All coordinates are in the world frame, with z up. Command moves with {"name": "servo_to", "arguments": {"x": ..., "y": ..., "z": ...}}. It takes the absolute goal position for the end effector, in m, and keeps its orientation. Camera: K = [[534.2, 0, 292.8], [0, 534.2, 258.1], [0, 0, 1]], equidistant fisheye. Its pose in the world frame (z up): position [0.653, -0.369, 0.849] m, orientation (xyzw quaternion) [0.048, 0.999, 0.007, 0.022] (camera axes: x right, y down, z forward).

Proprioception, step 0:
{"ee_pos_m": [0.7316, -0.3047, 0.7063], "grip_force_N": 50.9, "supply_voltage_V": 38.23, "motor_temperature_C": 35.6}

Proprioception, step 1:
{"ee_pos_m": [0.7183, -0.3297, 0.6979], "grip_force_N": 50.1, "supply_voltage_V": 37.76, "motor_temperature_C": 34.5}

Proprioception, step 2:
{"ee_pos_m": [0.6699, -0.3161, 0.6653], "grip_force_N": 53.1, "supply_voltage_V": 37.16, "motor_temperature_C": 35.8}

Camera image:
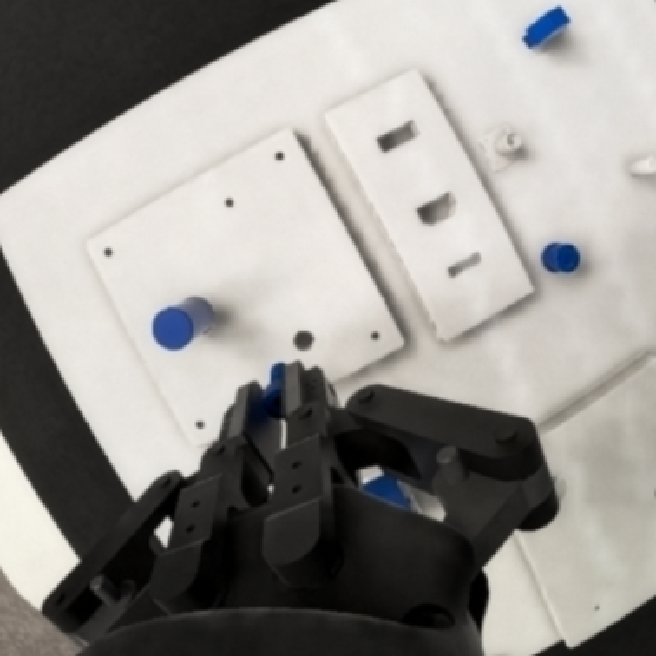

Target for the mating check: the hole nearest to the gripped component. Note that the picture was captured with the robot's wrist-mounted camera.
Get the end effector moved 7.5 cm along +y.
{"name": "servo_to", "arguments": {"x": 0.6699, "y": -0.2411, "z": 0.6653}}
